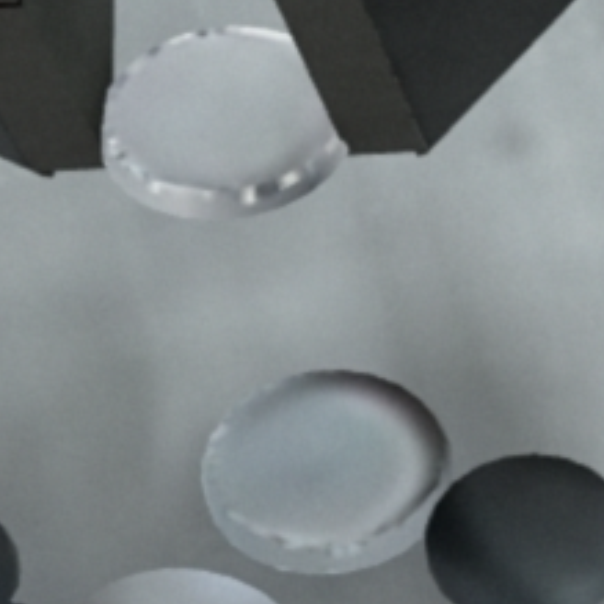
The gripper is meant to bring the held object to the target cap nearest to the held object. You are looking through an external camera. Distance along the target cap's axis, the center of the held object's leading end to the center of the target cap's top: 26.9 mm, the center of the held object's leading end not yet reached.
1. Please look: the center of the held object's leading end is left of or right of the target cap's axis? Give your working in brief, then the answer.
Bottom at x=227, y=133, target cap at x=325, y=456
Gap along the axis ≈ 26.9 mm
Pushed straight on, it lands at x=257, y=373
Its miss has a component of 57.4 px left
Scale that way ≈ 12.94 px/mm
Offset = 57.4 / 12.94 = 4.4 mm
So: left
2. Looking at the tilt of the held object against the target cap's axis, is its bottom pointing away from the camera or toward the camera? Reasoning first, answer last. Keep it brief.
If it were straight, the held object would be seen about 44° from end-on
It's seen about 48° from end-on
Its upper end leans 48 - 44 = 4° away from the camera, so its bottom points toward the camera
So: toward
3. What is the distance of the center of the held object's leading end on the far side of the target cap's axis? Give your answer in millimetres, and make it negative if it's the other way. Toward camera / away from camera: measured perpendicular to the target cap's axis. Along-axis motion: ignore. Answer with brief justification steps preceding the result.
Bottom at x=227, y=133, target cap at x=325, y=456
Gap along the axis ≈ 26.9 mm
Pushed straight on, it lands at x=257, y=373
Its miss has a component of 91.2 px away from the camera
Scale that way ≈ 9.6 px/mm
Offset = 91.2 / 9.6 = 9.5 mm
So: 9.5
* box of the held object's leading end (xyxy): [100, 47, 354, 220]
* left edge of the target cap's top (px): x=200, y=471
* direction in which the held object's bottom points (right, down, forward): [0.11, 0.72, 0.69]
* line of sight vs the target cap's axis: 42°
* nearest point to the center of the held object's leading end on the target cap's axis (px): x=297, y=217
